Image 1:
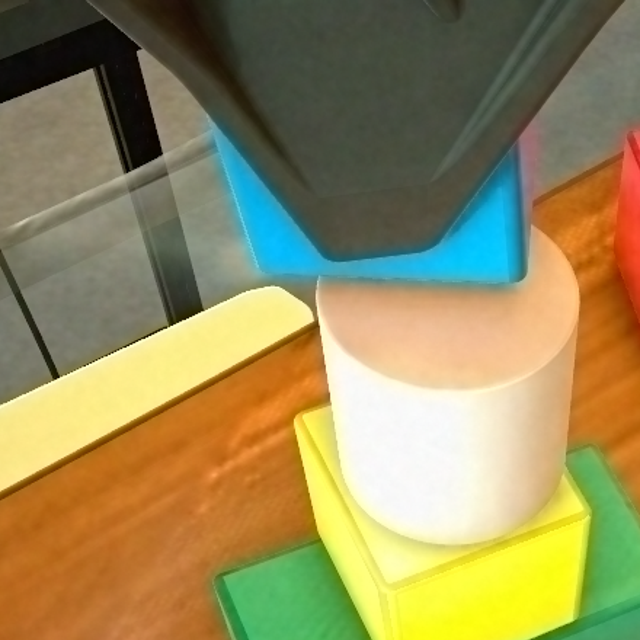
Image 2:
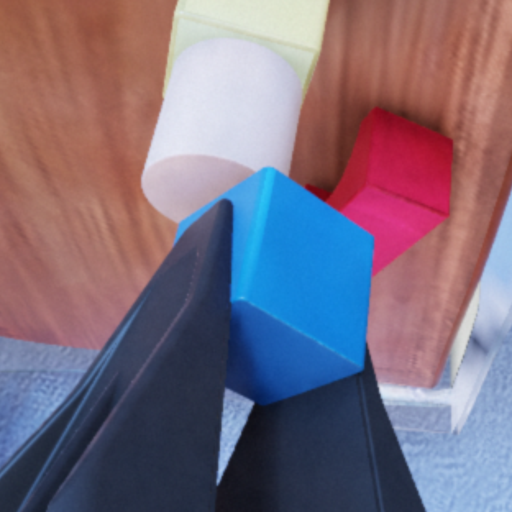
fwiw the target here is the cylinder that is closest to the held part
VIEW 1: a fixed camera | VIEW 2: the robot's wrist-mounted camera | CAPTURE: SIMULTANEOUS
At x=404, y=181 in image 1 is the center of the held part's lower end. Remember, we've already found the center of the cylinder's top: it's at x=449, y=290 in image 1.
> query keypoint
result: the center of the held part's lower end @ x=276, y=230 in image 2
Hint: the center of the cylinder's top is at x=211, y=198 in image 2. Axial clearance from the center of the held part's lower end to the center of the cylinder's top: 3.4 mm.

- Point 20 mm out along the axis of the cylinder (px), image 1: x=445, y=145
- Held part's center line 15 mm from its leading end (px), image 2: x=265, y=293
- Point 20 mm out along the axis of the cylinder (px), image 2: x=191, y=285
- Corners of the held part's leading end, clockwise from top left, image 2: x=176, y=223, x=268, y=161, x=378, y=238, x=282, y=286
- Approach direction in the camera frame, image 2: [0.14, -0.85, 0.50]
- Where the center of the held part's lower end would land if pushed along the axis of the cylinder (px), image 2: x=278, y=216
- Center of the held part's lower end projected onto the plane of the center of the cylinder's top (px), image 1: x=405, y=204

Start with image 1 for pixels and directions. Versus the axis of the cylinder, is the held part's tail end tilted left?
Yes

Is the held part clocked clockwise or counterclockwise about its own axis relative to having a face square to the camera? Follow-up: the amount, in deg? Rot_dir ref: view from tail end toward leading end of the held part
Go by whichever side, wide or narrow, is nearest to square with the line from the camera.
Clockwise, 13°

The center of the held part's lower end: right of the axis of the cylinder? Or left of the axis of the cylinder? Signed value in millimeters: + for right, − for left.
-4.4

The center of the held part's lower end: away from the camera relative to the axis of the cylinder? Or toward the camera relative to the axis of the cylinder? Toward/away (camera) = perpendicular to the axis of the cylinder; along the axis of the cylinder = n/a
Away

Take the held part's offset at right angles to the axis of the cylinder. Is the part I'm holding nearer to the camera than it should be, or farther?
It's farther than it should be.

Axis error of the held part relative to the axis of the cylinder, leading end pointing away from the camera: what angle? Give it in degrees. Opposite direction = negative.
2
